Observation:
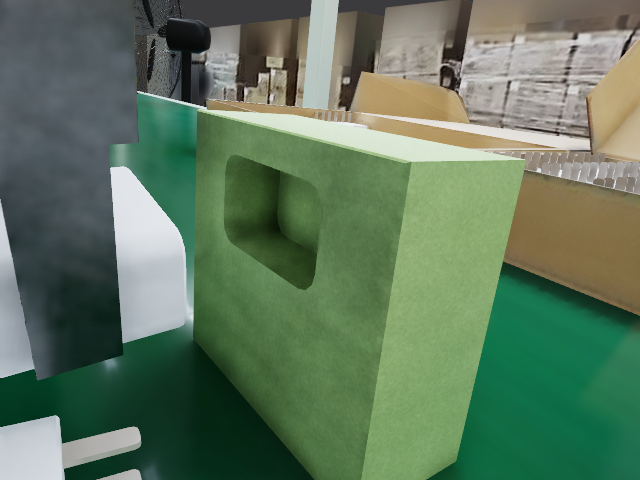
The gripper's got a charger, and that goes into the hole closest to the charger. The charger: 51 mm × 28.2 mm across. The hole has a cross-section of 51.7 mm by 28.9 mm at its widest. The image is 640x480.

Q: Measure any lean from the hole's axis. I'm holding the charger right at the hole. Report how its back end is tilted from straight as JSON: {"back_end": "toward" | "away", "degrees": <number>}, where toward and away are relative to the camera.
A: {"back_end": "away", "degrees": 3}

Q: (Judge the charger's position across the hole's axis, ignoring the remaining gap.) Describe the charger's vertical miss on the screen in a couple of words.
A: Too far down

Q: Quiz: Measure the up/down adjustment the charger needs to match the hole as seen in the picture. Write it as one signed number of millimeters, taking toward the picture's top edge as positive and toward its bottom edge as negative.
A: +3.5 mm

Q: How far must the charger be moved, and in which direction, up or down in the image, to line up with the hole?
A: 3.5 mm up

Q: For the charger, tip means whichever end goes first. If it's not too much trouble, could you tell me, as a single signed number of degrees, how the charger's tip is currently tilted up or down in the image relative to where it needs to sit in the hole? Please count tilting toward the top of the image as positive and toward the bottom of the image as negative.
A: +4°

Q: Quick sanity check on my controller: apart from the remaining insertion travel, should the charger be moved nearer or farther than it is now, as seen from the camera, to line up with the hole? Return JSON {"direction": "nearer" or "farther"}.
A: {"direction": "nearer"}

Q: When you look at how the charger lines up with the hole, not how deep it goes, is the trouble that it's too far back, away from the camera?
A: Yes

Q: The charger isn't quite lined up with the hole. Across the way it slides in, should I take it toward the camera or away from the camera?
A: toward
